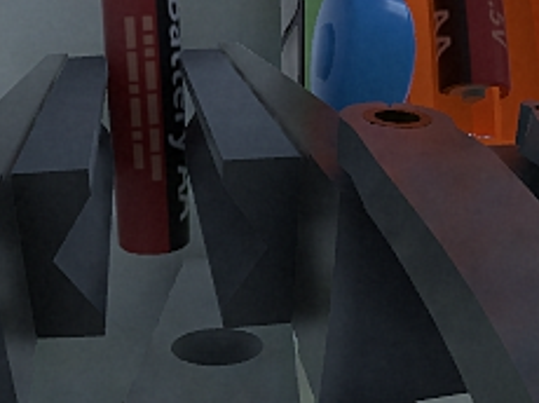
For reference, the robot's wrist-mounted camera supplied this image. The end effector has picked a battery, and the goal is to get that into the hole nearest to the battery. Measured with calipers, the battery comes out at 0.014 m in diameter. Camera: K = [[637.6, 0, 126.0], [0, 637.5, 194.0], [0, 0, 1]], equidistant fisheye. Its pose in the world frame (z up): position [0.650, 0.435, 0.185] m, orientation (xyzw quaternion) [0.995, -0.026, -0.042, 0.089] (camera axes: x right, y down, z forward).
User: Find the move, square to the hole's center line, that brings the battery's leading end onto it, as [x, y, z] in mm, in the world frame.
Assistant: [11.7, 0.0, 0.0]

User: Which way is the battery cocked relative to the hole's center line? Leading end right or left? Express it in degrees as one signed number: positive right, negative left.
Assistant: 0

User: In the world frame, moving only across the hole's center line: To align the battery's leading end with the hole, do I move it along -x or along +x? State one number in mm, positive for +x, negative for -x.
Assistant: 12

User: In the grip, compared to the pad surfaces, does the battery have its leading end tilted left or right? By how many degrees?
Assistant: 0°

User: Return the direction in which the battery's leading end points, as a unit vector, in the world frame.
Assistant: [0.00, -1.00, -0.07]

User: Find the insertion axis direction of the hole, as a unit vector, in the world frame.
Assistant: [0.00, -1.00, 0.00]

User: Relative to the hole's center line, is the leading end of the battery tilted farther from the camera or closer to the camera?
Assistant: farther

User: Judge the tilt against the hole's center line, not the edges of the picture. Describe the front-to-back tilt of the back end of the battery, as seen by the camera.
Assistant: Leaning toward the camera

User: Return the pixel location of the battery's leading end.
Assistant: [154, 249]

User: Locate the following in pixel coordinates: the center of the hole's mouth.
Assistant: [217, 345]

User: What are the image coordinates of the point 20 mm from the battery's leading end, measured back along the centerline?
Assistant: [148, 148]

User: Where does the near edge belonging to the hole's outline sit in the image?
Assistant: [220, 365]

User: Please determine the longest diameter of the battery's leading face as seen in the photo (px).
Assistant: 69

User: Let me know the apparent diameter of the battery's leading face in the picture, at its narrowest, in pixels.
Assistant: 23

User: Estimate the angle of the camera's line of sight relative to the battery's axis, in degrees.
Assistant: 71

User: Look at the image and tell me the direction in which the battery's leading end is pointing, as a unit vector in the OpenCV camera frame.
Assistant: [0.07, 0.97, 0.25]

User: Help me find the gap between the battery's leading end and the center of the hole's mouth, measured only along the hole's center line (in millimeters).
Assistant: 21

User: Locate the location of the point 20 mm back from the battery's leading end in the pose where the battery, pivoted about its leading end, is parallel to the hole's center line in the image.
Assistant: [149, 146]

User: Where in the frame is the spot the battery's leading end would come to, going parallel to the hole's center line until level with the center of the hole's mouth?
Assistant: [159, 348]
